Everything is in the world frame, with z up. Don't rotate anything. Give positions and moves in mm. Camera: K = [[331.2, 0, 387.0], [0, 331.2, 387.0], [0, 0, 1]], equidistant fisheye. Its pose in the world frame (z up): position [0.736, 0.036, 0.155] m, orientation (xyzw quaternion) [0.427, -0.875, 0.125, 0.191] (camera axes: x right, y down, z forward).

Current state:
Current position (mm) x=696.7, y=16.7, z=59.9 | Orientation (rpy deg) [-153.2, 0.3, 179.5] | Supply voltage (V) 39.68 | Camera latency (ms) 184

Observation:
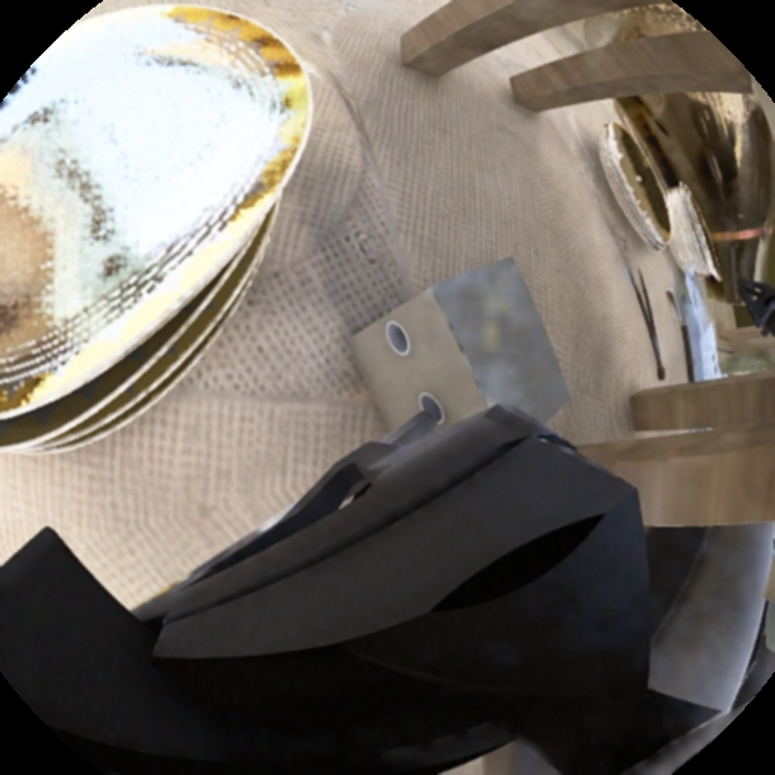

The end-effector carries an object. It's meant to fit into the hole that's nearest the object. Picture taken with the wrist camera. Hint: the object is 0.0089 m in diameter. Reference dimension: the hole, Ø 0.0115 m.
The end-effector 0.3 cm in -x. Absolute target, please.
x=693.7, y=16.7, z=59.9
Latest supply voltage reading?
39.68 V
